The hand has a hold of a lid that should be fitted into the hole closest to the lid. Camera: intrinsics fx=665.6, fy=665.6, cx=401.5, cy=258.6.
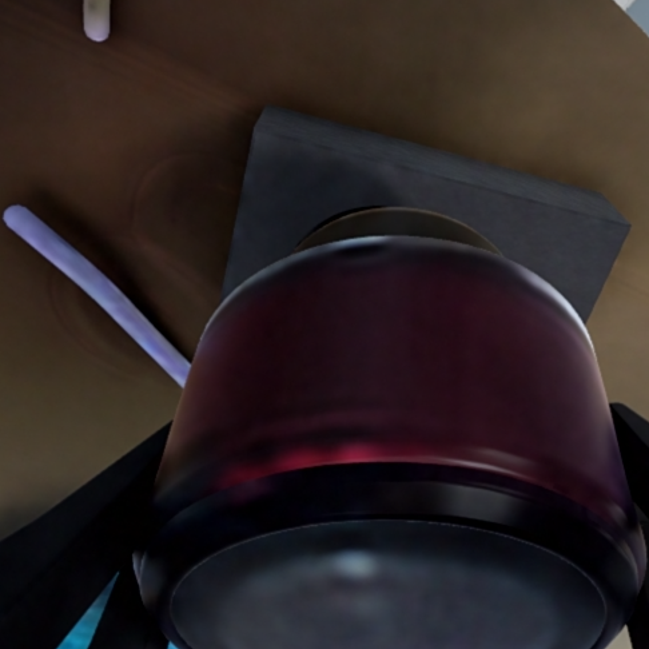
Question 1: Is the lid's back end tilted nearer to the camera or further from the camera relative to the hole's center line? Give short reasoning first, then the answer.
If it were straight, the lid would be seen about 29° from end-on
It's seen about 43° from end-on
Its back end leans 43 - 29 = 14° further from the camera, so its leading end points nearer to the camera
Answer: further
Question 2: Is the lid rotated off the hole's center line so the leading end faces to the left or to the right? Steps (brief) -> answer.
Leading end at (398, 294)
50 mm back along its center line: (392, 523)
If it were straight, that would be at (418, 468)
The difference has a component of 29.5 px to the left
At about 6.98 px/mm, that's 29.5 / 6.98 = 4.2 mm
Its back end leans asin(4.2 / 50) = 5° that way, so its leading end points to the right
Answer: right
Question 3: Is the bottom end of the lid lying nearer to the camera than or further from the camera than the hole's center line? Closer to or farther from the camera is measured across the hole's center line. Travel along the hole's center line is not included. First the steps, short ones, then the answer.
Leading end at (398, 294), hole at (377, 292)
Gap along the axis ≈ 38.1 mm
Pushed straight in, it lands at (390, 223)
Its miss has a component of 67.9 px nearer to the camera
Scale that way ≈ 3.41 px/mm
Offset = 67.9 / 3.41 = 19.9 mm
Answer: nearer
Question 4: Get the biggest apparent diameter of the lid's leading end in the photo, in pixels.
226 px
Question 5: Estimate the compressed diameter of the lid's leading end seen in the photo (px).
164 px
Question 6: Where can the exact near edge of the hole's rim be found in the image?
(370, 204)
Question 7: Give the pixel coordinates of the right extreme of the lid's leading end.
(511, 291)
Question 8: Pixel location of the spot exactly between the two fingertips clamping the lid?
(397, 438)
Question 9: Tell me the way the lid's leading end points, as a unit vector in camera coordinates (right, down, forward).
[0.01, -0.64, 0.77]
